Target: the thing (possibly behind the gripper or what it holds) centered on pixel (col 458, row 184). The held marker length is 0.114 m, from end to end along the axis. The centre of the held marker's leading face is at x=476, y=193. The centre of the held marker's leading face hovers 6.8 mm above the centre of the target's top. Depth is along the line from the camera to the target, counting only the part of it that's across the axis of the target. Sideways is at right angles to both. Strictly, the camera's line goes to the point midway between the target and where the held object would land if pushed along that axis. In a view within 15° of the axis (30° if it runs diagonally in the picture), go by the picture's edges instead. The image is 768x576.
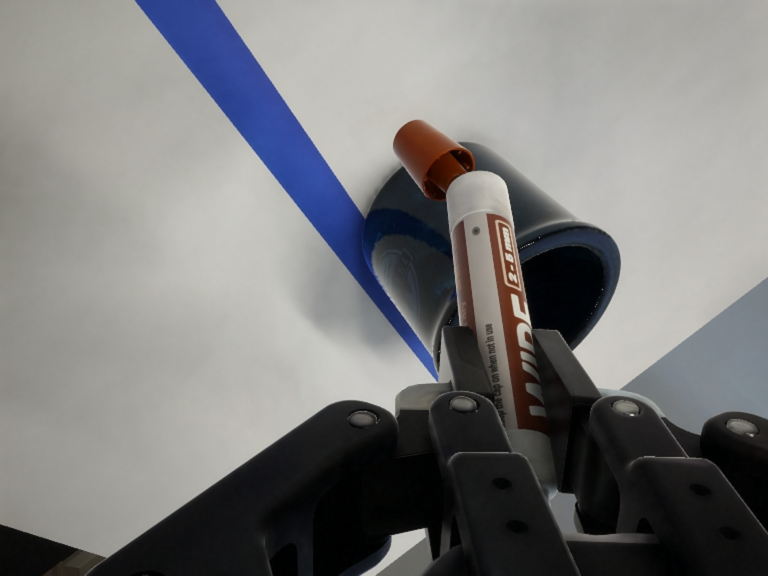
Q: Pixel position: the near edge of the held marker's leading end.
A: x=461, y=174
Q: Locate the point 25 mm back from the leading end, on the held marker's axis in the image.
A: x=485, y=256
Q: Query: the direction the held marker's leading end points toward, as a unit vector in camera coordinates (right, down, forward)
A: [-0.01, -0.77, 0.63]
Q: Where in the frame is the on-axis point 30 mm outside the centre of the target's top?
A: x=517, y=241
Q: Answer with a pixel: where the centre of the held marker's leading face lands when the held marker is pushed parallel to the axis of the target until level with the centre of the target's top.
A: x=464, y=181
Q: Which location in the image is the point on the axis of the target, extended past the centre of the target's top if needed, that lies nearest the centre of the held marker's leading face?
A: x=471, y=196
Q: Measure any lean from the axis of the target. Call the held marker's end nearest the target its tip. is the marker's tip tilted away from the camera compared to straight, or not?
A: yes
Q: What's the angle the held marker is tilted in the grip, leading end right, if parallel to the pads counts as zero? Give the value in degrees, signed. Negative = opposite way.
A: -1
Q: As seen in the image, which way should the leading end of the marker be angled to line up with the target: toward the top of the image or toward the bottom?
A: bottom
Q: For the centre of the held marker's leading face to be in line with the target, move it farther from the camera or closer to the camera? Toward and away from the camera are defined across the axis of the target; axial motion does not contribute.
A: closer
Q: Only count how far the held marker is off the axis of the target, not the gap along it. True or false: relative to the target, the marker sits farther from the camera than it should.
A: True
